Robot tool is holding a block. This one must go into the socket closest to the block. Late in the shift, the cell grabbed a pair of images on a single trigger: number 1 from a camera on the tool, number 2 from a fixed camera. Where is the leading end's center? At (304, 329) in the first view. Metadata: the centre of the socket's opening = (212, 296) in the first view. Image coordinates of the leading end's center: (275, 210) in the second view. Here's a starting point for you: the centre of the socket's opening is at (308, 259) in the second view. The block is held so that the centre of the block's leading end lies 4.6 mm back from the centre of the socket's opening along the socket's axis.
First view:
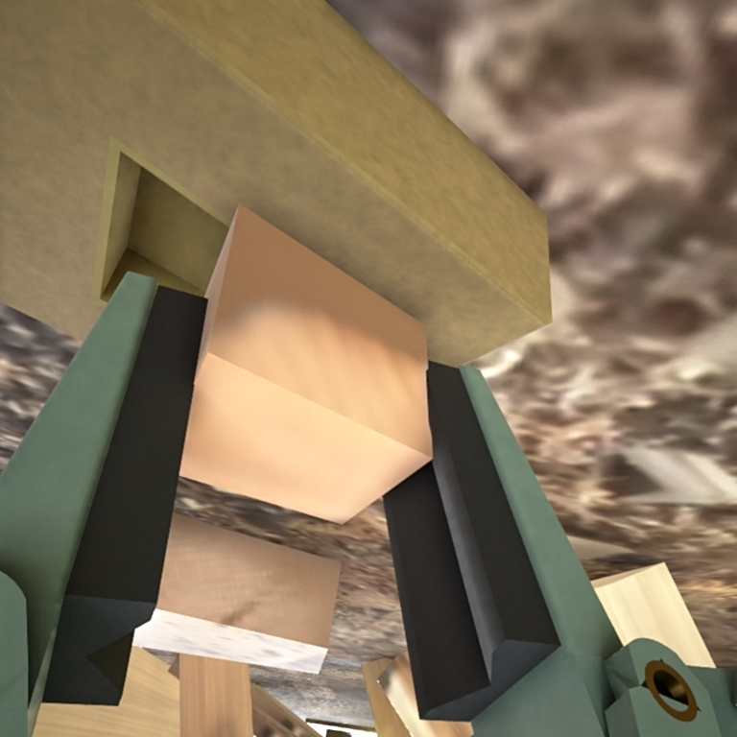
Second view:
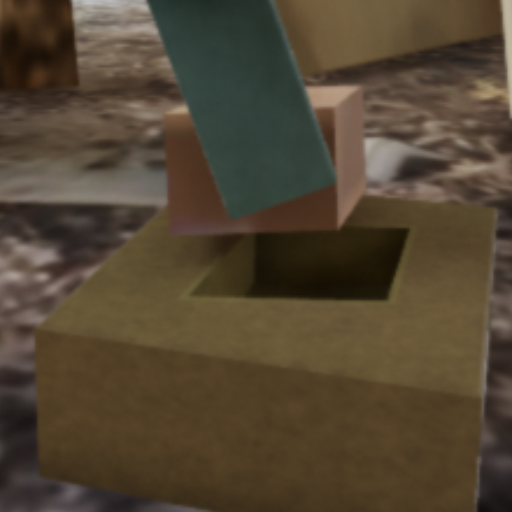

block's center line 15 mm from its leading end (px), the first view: (297, 400)
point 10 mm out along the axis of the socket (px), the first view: (197, 338)
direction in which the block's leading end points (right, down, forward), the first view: [0.01, -0.82, 0.57]
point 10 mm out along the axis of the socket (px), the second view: (309, 214)
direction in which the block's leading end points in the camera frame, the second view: [0.04, 1.00, 0.08]
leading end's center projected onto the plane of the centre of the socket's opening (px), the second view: (275, 229)
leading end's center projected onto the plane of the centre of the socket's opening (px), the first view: (309, 309)
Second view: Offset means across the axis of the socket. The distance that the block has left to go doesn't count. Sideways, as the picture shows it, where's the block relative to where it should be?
Too far left
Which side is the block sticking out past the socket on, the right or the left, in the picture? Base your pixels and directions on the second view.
left
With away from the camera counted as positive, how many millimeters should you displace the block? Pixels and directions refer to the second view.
-17 mm
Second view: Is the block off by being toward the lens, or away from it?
Away from the lens, 17 mm.
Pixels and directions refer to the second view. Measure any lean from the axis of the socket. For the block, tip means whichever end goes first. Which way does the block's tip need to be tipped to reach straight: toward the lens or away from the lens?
Away from the lens, by 6°.
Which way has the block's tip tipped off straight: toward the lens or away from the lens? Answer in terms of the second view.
Toward the lens, by 6°.
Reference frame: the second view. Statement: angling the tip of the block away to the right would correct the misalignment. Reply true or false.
false
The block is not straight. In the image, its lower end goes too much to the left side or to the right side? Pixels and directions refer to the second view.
right
